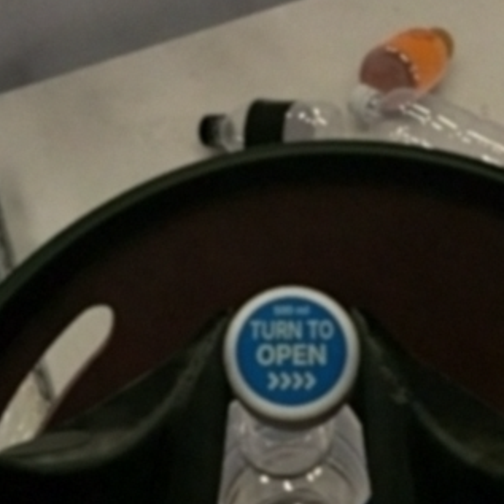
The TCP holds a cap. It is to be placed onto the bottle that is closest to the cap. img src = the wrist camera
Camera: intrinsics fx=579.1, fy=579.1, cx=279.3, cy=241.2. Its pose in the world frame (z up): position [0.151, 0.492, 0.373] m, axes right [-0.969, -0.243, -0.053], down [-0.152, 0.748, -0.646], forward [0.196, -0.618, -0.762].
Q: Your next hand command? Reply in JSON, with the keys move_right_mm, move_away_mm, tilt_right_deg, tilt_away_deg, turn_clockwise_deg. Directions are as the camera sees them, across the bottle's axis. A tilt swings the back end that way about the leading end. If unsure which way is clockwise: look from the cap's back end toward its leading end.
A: {"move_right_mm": -3.7, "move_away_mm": 4.2, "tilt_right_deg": 1, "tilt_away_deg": 14, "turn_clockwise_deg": 0}
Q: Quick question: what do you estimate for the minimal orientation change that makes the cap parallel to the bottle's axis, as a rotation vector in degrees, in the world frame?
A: [14, 4, 0]
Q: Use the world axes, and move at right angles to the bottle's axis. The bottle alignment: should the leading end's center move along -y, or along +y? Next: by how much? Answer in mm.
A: -y, 2.8 mm
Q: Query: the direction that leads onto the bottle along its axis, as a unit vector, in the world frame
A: [0.00, 0.00, -1.00]
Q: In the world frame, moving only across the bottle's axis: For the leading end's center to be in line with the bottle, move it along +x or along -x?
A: +x
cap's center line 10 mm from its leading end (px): (291, 354)
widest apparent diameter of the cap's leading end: 128 px
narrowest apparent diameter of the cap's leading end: 127 px
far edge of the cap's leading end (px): (286, 305)
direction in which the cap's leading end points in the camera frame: [0.05, 0.44, 0.90]
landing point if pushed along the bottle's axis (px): (296, 417)
